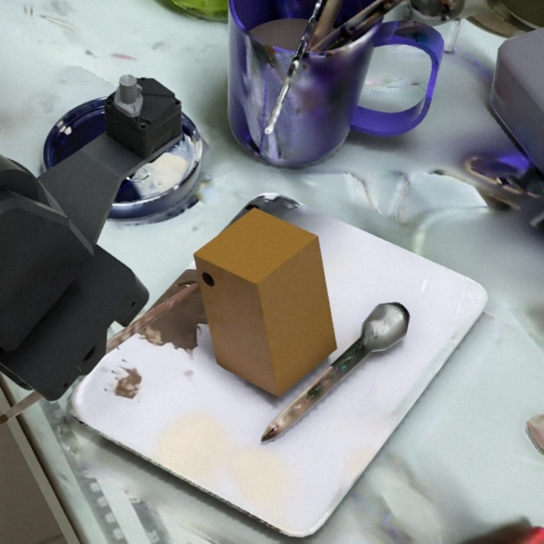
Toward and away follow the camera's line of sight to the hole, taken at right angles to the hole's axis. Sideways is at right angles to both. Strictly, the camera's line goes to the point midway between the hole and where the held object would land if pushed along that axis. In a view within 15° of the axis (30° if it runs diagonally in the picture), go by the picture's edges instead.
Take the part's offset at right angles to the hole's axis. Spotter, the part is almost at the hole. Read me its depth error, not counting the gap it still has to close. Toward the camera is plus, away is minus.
-4.9 mm
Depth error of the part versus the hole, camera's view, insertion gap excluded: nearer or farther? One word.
farther
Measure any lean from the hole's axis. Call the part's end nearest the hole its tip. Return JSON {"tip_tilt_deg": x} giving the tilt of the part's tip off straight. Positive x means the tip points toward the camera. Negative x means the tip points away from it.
{"tip_tilt_deg": -3}
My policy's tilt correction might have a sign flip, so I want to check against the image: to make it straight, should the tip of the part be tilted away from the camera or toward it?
The tip should be tilted toward the camera.
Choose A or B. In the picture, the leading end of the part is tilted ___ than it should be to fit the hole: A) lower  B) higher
A
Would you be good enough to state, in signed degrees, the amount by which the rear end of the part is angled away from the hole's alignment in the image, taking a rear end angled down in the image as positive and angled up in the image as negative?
-2°
